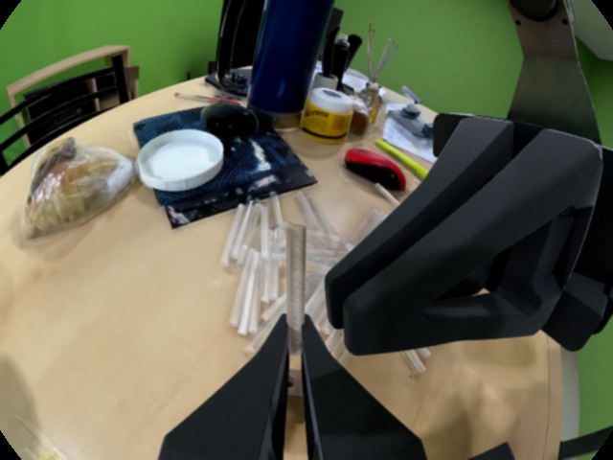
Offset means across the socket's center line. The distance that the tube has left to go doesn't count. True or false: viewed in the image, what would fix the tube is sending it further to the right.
False

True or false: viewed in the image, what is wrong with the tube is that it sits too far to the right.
True

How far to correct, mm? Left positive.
2.8 mm

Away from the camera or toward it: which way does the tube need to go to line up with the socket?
away

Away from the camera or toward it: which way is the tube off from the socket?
toward

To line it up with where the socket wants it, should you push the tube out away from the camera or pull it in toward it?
Push out

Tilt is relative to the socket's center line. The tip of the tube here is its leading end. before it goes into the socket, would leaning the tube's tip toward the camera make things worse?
yes

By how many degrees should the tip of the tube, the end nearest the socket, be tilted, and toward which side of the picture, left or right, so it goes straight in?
3° to the left

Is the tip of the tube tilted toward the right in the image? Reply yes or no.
yes
